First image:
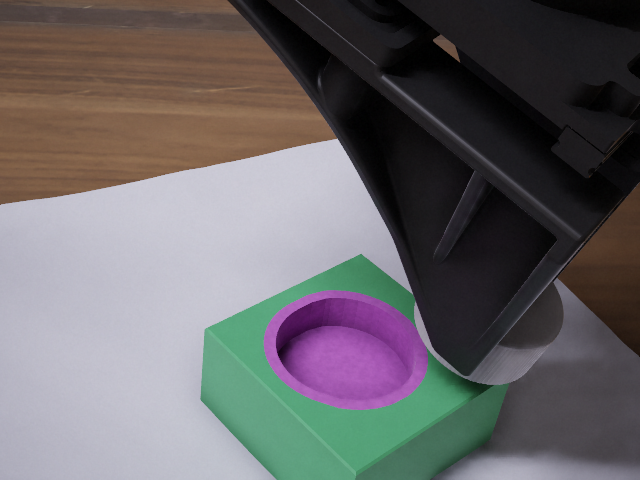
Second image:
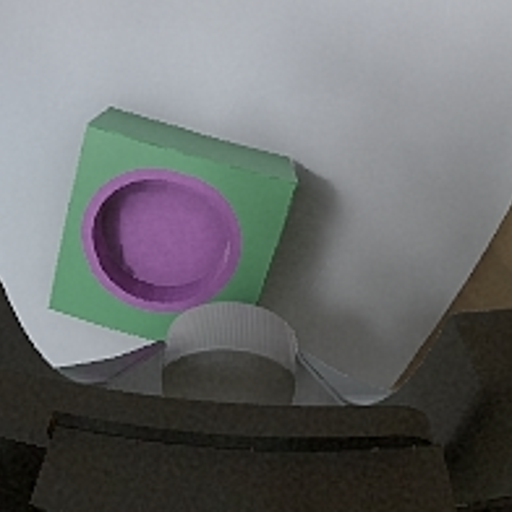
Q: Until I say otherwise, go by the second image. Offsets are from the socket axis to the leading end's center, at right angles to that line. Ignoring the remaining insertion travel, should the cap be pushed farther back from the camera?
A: No.
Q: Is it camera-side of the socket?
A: No.
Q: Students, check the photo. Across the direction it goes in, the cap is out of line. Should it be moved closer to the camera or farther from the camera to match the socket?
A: Closer
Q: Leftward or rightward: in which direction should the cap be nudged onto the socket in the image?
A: Leftward
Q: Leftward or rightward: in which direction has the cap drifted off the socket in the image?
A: Rightward
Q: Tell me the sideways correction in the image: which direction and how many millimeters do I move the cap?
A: Left, 25.2 mm
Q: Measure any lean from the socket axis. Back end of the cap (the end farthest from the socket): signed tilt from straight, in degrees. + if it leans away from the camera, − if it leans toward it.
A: 15°
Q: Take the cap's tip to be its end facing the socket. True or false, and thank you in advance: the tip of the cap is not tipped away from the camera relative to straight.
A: True
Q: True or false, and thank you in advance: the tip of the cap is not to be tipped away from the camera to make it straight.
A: False
